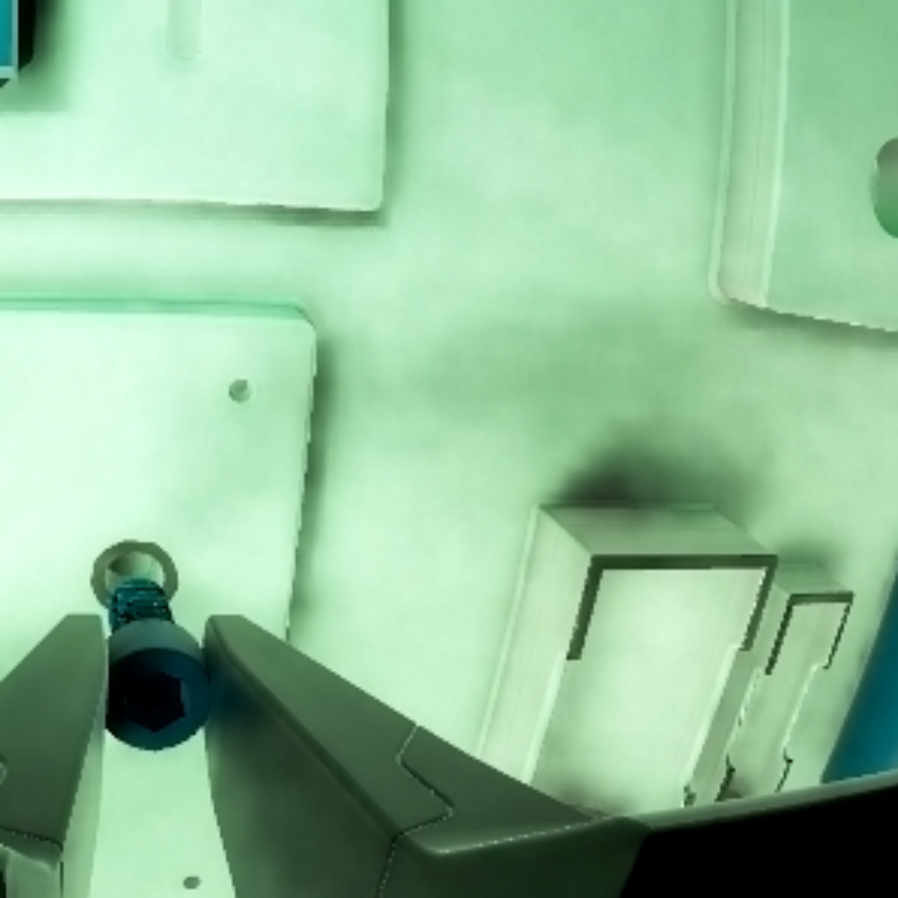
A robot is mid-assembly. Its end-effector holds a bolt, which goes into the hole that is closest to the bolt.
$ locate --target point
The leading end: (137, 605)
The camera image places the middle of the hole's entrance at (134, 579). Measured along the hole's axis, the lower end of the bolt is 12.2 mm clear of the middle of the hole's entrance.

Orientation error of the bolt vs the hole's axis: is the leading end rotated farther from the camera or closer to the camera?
Farther
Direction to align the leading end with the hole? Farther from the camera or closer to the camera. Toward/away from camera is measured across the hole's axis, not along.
Farther
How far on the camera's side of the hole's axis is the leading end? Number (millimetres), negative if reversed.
2.2
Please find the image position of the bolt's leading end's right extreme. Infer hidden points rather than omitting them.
(168, 600)
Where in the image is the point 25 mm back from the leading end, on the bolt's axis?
(151, 690)
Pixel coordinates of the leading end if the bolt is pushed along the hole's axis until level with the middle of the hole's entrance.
(132, 566)
